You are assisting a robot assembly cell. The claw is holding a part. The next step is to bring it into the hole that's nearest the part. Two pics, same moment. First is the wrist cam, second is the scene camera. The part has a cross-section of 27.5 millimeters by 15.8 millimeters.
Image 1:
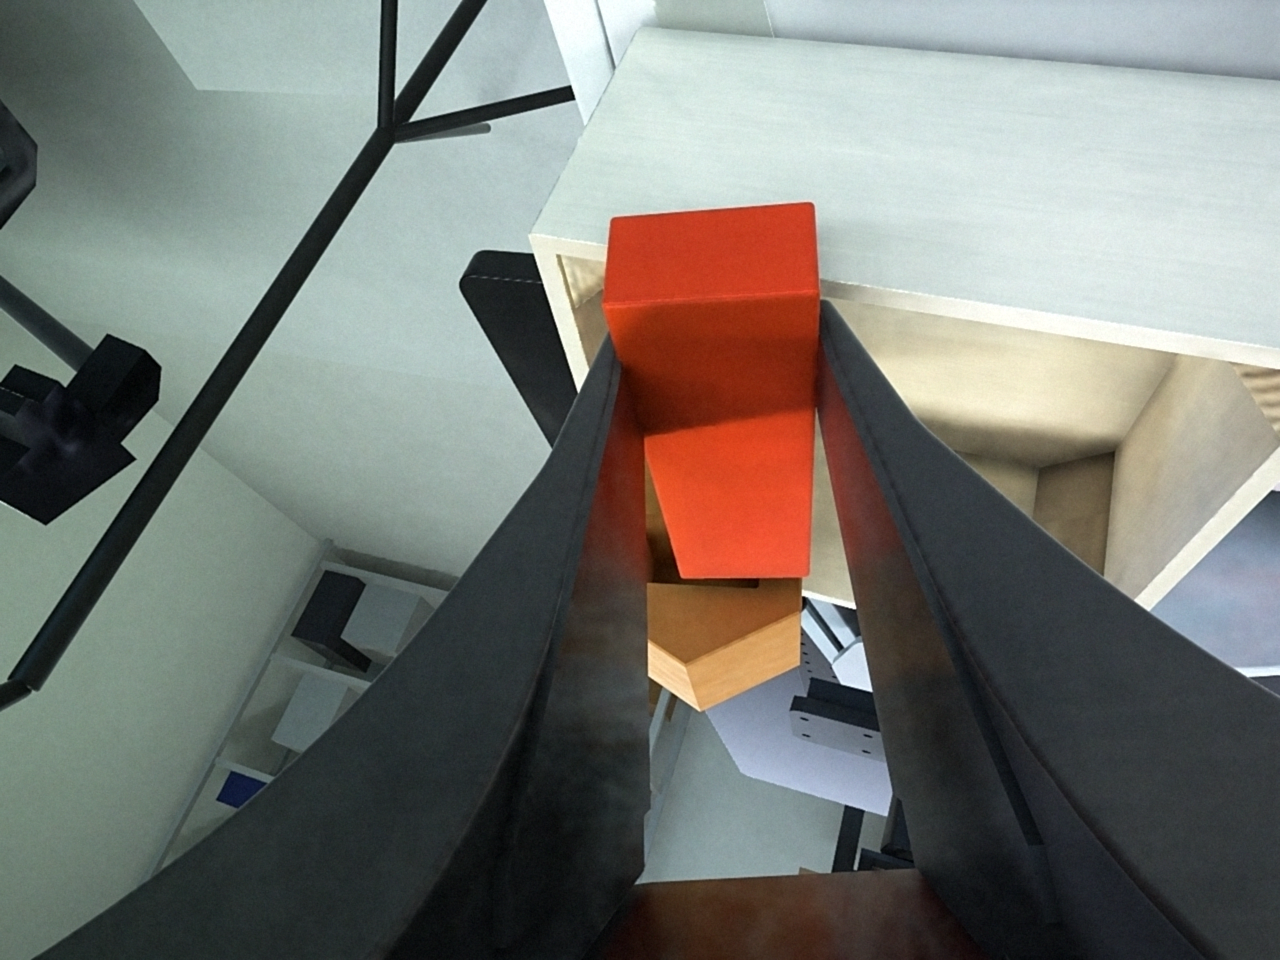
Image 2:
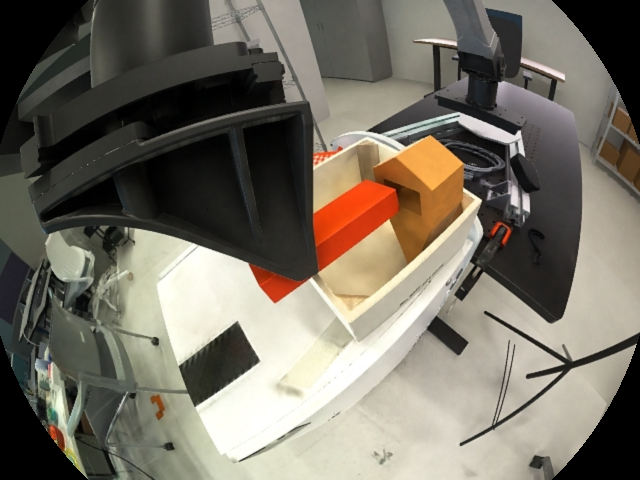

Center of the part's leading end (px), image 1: (744, 545)
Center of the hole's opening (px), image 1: (696, 549)
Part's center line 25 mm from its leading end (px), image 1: (737, 491)
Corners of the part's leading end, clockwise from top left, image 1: (682, 514), (806, 511), (809, 578), (680, 579)
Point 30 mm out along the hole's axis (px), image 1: (681, 484)
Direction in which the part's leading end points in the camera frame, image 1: [0.15, 0.48, 0.86]
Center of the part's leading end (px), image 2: (382, 194)
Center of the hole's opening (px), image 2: (402, 196)
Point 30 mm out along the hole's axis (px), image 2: (367, 223)
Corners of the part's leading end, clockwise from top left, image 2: (365, 178), (396, 188), (400, 210), (371, 198)
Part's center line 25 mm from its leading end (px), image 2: (353, 214)
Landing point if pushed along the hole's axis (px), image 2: (389, 189)
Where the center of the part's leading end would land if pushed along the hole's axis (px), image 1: (745, 557)
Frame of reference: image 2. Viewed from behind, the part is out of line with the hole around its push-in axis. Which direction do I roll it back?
Clockwise
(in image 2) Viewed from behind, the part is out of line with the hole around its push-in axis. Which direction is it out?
Counterclockwise
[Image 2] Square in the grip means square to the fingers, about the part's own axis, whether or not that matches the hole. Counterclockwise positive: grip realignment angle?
+5.0°
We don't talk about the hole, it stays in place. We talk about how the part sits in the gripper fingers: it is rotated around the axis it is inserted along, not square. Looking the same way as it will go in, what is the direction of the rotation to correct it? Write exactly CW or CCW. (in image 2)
CCW
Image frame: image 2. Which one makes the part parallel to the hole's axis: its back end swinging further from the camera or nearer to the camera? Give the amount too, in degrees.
0.7° further
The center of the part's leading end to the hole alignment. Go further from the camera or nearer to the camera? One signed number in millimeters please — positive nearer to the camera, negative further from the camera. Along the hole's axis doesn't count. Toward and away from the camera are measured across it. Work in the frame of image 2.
7
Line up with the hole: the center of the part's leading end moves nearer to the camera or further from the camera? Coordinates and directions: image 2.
Nearer
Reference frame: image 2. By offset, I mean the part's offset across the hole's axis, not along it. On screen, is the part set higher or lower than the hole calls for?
higher
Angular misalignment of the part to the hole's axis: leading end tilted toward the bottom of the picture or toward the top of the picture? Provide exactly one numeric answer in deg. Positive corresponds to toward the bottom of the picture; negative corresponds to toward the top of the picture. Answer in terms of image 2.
0.8
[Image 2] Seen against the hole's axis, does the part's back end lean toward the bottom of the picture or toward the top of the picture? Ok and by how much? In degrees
0.8° up
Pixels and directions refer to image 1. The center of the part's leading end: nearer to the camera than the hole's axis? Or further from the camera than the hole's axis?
Nearer
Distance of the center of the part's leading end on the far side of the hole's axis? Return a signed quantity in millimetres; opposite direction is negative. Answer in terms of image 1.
-4
